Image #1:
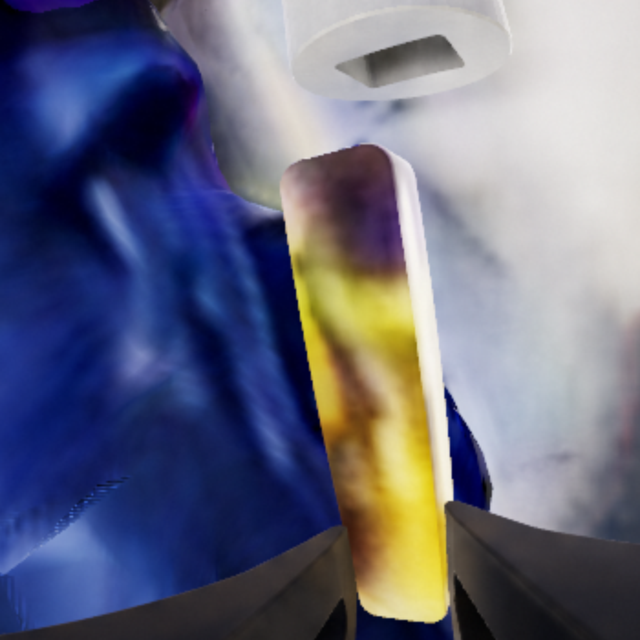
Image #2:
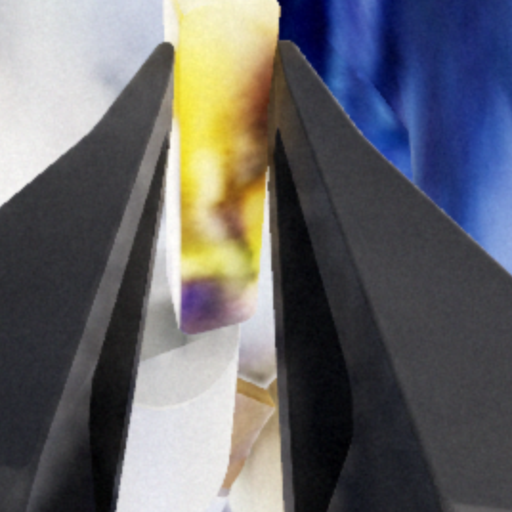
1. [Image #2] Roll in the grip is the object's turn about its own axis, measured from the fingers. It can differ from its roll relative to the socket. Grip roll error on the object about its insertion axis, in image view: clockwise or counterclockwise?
counterclockwise
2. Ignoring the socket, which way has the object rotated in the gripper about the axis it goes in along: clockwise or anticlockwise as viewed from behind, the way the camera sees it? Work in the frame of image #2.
anticlockwise
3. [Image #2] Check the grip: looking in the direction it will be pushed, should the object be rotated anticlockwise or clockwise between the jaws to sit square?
It should be rotated clockwise between the jaws.
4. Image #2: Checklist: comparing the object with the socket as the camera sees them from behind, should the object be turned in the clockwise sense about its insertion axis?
No
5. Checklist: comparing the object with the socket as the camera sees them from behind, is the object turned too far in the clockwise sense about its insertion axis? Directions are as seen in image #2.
Yes
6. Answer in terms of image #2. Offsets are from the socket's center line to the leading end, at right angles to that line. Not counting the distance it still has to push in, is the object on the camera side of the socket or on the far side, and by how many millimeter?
On the camera side, 7.3 mm.
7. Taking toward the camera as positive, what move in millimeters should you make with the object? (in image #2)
-7.3 mm
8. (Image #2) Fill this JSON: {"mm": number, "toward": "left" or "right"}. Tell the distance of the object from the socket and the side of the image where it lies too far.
{"mm": 11.4, "toward": "right"}
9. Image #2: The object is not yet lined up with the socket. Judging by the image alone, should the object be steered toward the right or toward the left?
Toward the left
